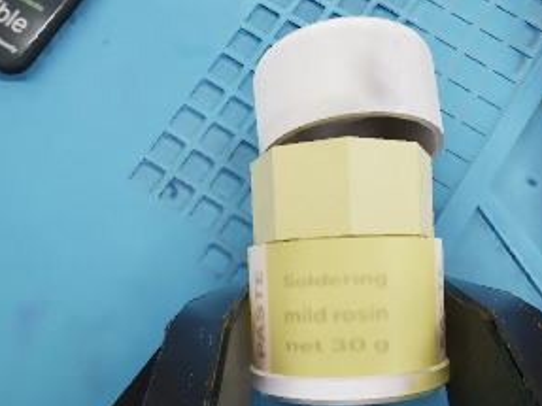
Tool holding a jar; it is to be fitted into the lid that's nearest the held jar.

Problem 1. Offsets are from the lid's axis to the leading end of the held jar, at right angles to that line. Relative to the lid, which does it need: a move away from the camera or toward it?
away
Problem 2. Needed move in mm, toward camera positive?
-9.9 mm
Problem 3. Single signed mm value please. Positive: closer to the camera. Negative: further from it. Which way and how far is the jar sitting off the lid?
9.9
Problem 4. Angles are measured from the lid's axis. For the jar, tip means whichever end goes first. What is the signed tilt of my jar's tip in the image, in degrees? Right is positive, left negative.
5°
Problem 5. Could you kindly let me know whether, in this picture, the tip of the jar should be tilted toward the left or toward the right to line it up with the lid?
The tip should be tilted toward the left.
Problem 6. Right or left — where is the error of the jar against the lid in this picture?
Left
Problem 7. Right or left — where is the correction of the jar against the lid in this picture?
Right
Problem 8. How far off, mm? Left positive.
2.0 mm
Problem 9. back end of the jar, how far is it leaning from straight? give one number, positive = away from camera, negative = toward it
+11°
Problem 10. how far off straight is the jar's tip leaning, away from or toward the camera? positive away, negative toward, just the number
-11°
